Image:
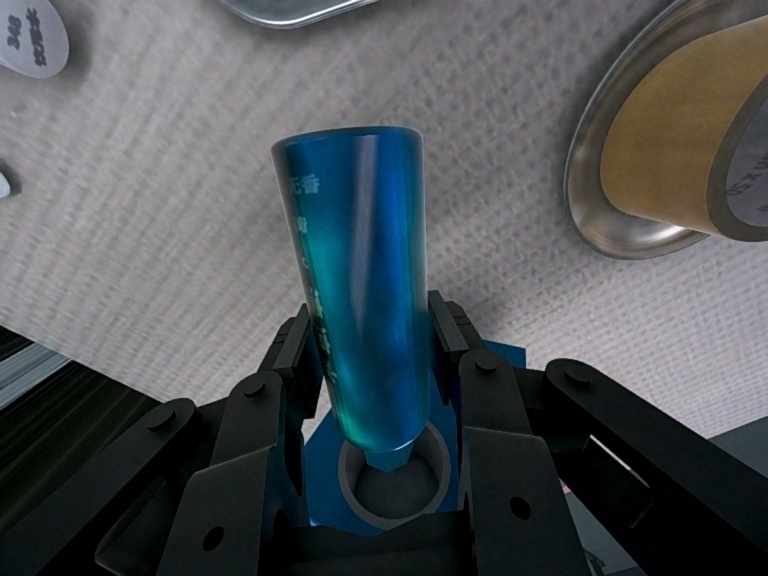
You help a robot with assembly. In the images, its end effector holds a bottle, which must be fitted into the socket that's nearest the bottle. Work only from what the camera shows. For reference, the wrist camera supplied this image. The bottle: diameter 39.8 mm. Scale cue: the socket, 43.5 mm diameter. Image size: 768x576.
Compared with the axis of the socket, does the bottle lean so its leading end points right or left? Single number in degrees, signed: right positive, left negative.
1
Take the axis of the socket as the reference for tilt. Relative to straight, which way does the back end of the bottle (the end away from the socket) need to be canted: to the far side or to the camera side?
Camera side
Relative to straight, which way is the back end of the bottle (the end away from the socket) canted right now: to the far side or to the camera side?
Far side
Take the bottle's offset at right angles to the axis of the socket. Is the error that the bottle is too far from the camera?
Yes
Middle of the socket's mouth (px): [393, 457]
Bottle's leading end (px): [387, 445]
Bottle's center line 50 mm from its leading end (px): [376, 358]
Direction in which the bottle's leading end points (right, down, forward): [0.09, 0.91, 0.40]
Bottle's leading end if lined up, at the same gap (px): [393, 454]
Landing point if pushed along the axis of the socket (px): [387, 448]
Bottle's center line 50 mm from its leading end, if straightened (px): [379, 366]
